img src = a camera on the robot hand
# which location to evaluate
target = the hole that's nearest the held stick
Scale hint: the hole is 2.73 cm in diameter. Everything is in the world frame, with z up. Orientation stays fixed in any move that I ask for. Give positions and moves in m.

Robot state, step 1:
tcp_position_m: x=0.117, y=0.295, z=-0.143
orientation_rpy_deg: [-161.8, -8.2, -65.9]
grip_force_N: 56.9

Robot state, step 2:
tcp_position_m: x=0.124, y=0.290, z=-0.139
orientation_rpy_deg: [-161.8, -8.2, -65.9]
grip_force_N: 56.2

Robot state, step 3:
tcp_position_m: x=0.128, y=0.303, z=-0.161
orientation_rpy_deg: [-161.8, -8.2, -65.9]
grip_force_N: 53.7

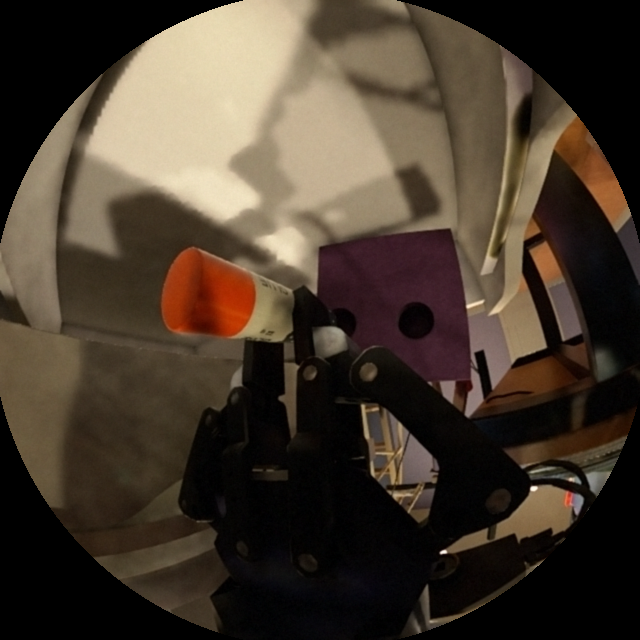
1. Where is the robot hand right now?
x=0.128, y=0.303, z=-0.161
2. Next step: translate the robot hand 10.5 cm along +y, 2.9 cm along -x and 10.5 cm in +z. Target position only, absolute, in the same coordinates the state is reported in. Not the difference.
x=0.099, y=0.408, z=-0.056
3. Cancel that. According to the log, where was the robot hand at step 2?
x=0.124, y=0.290, z=-0.139
